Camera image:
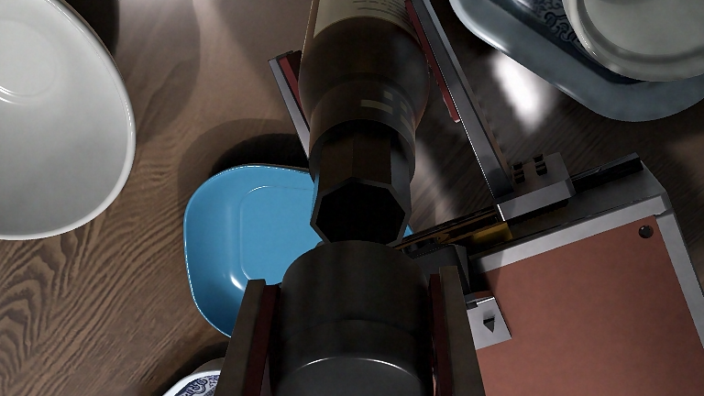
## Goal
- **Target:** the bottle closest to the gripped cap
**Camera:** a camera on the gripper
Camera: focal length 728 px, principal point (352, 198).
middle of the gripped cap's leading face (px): (354, 291)
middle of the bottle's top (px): (360, 218)
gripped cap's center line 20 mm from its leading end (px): (353, 371)
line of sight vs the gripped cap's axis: 49°
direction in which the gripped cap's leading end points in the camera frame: [0.01, -0.67, 0.74]

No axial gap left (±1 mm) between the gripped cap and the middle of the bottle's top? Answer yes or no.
no
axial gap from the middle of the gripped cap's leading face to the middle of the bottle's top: 31 mm
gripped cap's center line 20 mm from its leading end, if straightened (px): (352, 364)
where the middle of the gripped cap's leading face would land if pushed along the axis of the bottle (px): (357, 204)
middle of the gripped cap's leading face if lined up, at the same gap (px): (358, 306)

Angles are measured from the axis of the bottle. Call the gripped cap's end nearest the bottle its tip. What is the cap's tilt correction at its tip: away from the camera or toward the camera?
The tip needs 6° away from the camera.

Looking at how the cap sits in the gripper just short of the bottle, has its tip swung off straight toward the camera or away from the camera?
Its tip has swung 6° toward the camera.

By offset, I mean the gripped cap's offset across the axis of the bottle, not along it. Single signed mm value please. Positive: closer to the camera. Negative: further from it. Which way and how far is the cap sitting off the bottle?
4

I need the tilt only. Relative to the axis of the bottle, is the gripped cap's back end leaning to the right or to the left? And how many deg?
right, 1°
